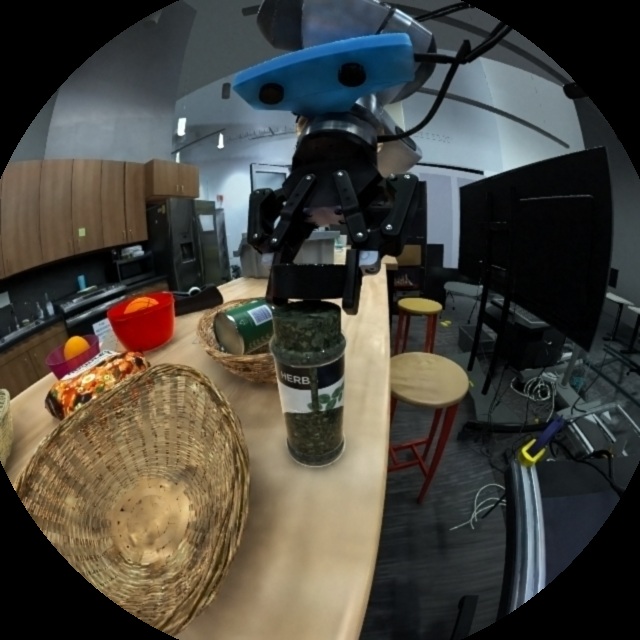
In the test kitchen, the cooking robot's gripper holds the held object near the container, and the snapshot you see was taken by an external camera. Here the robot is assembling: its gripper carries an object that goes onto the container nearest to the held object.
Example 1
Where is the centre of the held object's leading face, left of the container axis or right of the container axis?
right
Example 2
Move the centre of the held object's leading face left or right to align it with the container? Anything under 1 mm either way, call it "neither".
left
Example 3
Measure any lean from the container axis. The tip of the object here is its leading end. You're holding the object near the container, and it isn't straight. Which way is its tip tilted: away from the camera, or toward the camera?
toward
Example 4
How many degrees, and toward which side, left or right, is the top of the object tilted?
3 degrees, right
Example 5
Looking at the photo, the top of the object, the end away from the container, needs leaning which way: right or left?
left
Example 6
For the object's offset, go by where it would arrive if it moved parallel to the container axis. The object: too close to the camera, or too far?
Too far
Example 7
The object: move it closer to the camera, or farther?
Closer
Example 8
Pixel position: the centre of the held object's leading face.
(310, 294)
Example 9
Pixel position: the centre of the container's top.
(306, 309)
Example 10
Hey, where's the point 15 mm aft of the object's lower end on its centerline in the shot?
(310, 271)
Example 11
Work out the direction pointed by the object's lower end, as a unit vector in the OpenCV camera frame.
[-0.01, 0.98, 0.22]
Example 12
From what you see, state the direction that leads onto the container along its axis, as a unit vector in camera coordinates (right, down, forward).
[0.04, 0.93, 0.36]
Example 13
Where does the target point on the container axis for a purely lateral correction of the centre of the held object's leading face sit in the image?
(305, 301)
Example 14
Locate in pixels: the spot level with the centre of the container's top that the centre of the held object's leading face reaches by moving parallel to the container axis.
(311, 302)
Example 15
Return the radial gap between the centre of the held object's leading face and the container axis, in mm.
14.5 mm
